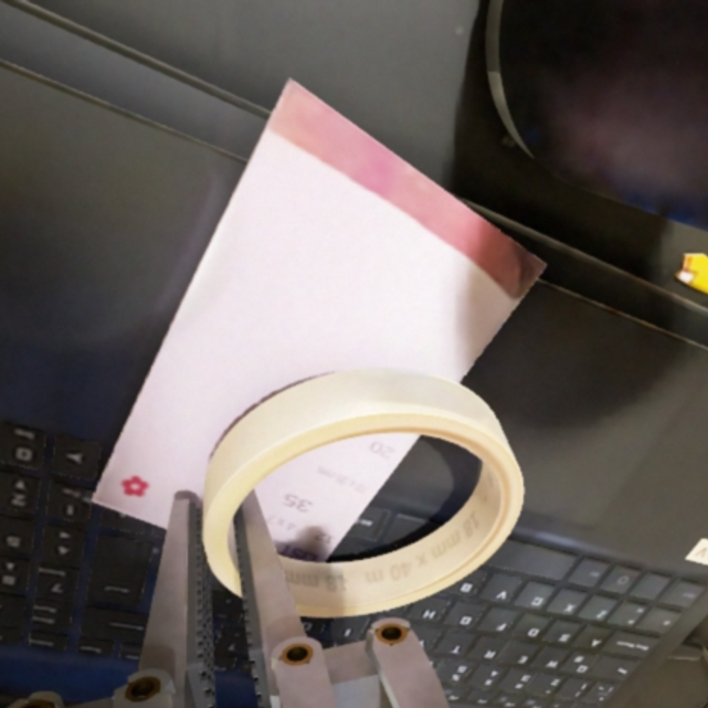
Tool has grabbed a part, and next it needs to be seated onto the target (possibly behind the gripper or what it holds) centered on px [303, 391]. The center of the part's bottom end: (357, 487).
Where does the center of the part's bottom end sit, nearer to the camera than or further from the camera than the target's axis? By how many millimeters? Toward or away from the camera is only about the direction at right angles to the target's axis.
Further, 30.6 mm

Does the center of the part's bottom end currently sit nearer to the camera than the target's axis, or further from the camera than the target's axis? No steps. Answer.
Further

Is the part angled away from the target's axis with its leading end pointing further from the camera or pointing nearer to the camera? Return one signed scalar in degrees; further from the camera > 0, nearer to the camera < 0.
-12

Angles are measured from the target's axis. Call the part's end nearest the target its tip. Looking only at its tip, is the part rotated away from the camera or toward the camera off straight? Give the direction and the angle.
Toward the camera, 12°
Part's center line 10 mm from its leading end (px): (362, 510)
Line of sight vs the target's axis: 26°
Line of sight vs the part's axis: 47°
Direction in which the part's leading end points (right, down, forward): [-0.16, -0.72, 0.67]
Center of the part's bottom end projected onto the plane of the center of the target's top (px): (353, 465)
